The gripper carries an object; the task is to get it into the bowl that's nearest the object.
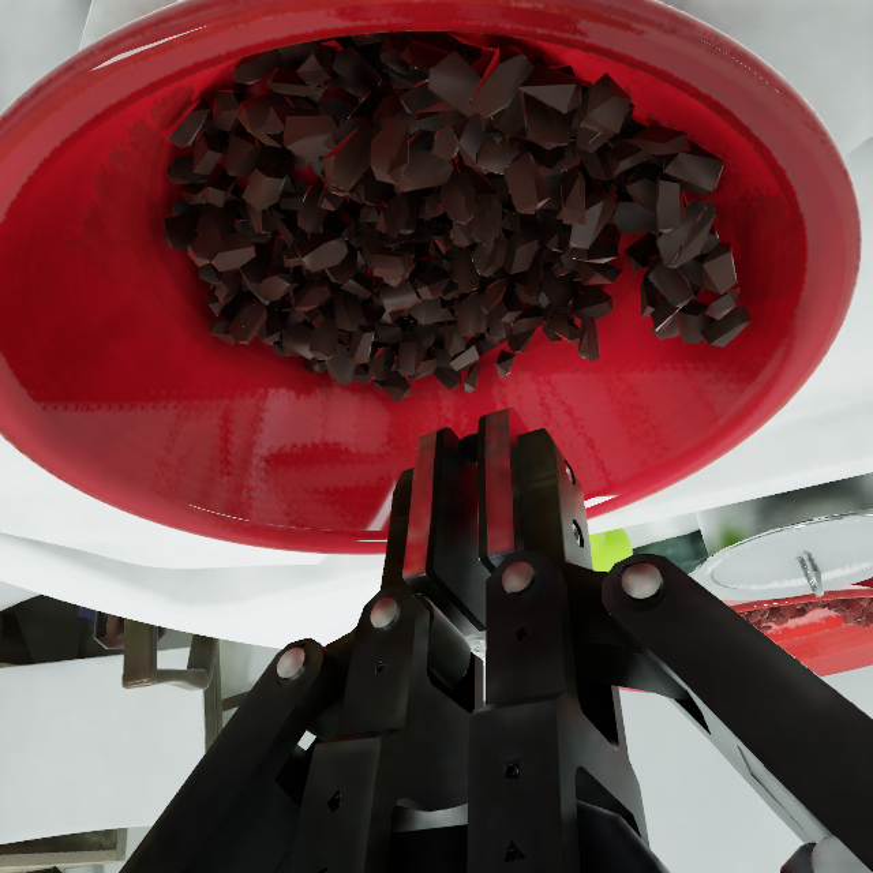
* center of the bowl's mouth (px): (421, 397)
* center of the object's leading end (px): (481, 439)
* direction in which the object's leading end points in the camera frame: [-0.07, -0.86, 0.51]
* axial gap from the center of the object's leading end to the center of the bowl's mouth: 0.5 cm
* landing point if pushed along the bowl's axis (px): (478, 420)
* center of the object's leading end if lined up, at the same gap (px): (422, 418)
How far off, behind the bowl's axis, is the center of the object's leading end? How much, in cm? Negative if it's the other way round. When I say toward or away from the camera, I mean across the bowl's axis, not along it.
1.1
